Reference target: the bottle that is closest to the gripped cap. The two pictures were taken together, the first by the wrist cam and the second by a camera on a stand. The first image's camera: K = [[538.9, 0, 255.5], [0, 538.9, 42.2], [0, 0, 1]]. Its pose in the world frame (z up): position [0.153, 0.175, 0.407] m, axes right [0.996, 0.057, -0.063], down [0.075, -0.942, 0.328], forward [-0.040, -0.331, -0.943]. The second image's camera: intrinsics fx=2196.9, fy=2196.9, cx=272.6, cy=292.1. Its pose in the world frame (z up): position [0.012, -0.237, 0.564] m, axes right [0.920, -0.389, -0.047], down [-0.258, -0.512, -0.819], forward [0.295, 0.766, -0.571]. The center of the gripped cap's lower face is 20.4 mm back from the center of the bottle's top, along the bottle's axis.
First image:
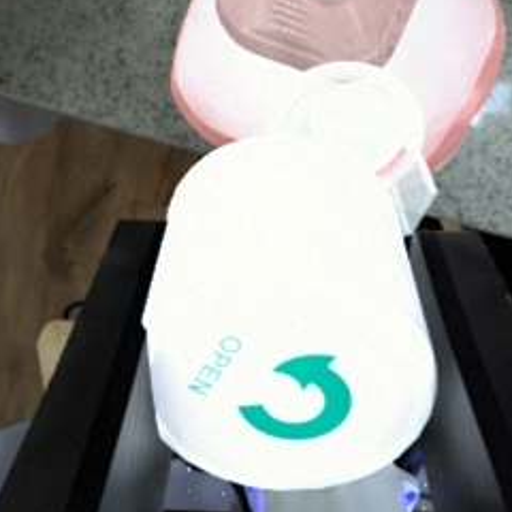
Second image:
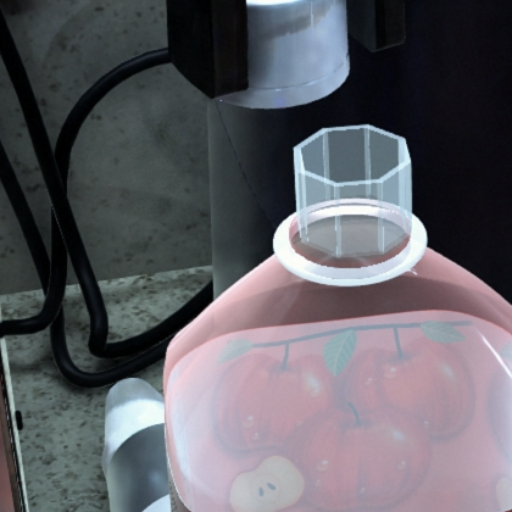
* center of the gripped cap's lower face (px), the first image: (281, 232)
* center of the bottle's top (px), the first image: (363, 190)
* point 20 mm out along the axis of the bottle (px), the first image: (381, 275)
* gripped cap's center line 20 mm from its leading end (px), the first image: (279, 365)
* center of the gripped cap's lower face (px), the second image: (273, 71)
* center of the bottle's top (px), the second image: (352, 154)
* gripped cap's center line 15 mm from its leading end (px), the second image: (270, 5)
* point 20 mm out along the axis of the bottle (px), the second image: (349, 70)
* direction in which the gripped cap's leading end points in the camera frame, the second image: [0.04, 0.82, 0.57]
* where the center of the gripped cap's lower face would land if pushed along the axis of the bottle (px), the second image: (277, 158)
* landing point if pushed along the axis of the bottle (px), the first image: (283, 153)
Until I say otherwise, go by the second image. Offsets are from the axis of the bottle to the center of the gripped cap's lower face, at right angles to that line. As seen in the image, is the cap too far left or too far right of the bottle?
Too far left
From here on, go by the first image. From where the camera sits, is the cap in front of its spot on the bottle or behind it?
in front
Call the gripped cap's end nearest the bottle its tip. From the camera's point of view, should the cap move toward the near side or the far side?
Toward the far side.
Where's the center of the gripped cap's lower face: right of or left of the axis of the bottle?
left
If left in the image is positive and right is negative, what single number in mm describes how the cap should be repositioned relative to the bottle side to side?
-13.0 mm
